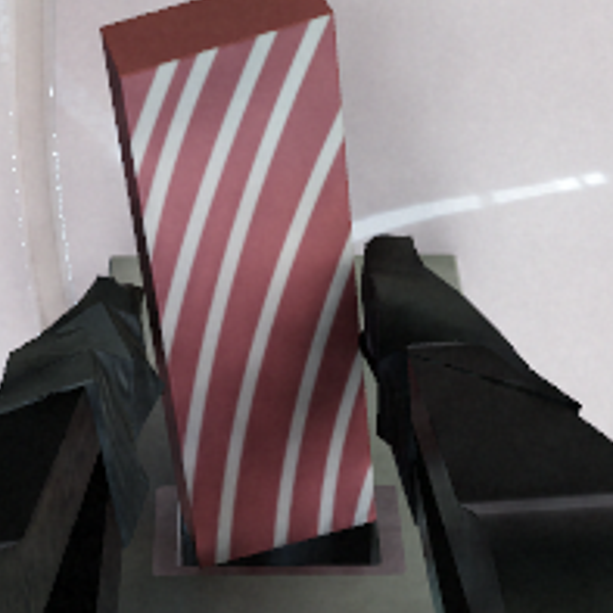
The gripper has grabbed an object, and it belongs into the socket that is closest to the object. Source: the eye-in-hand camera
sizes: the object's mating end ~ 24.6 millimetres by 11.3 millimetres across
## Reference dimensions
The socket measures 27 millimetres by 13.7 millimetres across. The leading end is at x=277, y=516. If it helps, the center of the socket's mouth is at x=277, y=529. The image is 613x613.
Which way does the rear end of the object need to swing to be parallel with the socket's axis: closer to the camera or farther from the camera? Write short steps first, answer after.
If it were straight, the object would be seen about 47° from end-on
It's seen about 45° from end-on
Its rear end leans 47 - 45 = 2° closer to the camera, so its leading end points farther from the camera
Answer: farther

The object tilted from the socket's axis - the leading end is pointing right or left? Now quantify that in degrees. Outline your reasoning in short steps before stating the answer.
Leading end at x=277, y=516
50 mm back along its center line: x=235, y=215
If it were straight, that would be at x=279, y=204
The difference has a component of 43.0 px left
At about 8.4 px/mm, that's 43.0 / 8.4 = 5.1 mm
Its rear end leans asin(5.1 / 50) = 6° that way, so its leading end points right
Answer: 6° right

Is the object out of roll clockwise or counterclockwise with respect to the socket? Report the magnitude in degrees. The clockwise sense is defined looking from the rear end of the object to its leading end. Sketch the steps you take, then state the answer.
Across its leading end, its midline runs from x=190, y=540 to x=363, y=492
Matched to the socket, that would run from x=187, y=523 to x=368, y=509
So it's rolled about 15° counterclockwise
Answer: 15° counterclockwise

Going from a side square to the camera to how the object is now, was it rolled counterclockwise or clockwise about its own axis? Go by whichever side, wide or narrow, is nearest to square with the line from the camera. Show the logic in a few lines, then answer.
Across its leading end, its midline runs from x=190, y=540 to x=363, y=492
Square to the camera, that would run from x=187, y=528 to x=367, y=504
So it's rolled about 11° counterclockwise
Answer: counterclockwise

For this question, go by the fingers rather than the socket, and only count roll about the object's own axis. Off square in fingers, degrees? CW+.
-15°
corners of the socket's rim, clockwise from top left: x=179, y=494, x=374, y=493, x=381, y=565, x=176, y=566
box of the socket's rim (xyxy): [176, 493, 381, 566]
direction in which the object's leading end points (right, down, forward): [0.12, 0.84, 0.53]
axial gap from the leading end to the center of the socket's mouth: 1.9 mm
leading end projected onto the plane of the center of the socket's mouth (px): x=277, y=526
